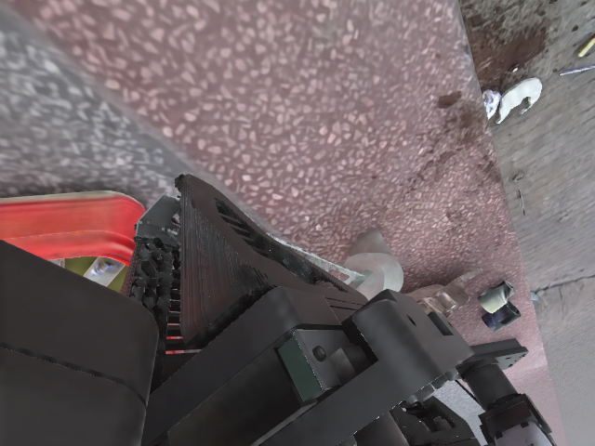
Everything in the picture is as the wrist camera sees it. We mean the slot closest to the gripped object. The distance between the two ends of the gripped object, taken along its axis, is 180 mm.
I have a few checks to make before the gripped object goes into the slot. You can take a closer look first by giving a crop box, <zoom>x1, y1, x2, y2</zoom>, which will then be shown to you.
<zoom>300, 220, 400, 320</zoom>
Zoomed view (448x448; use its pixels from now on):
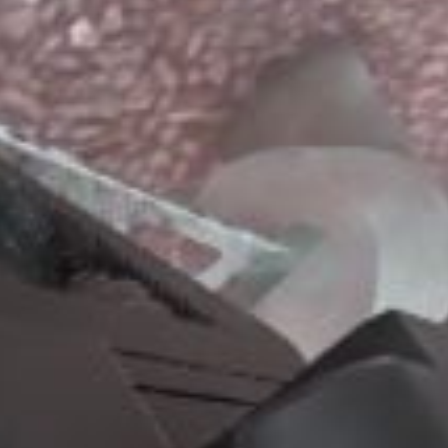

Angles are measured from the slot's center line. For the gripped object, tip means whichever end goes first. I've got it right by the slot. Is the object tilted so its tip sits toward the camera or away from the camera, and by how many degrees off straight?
Tip away from the camera, 9°

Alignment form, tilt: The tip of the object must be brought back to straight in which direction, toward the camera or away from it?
The tip must be brought back 9° toward the camera.

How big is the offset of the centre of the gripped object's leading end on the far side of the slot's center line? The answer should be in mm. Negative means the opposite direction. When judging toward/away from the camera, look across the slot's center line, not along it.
3.8

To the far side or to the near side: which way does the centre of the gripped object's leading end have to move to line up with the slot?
Near side

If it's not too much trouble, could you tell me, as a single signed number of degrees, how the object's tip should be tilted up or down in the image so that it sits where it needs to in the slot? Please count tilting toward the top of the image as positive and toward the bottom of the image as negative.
+11°

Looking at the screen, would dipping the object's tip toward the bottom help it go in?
No
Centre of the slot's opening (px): (275, 262)
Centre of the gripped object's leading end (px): (238, 281)
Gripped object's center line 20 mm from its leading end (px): (190, 264)
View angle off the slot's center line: 29°
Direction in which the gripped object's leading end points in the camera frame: [0.52, 0.28, 0.81]
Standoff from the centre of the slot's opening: 6.9 mm
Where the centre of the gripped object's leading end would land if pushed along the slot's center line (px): (258, 279)
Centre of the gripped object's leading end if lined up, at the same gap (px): (255, 265)
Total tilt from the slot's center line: 14°
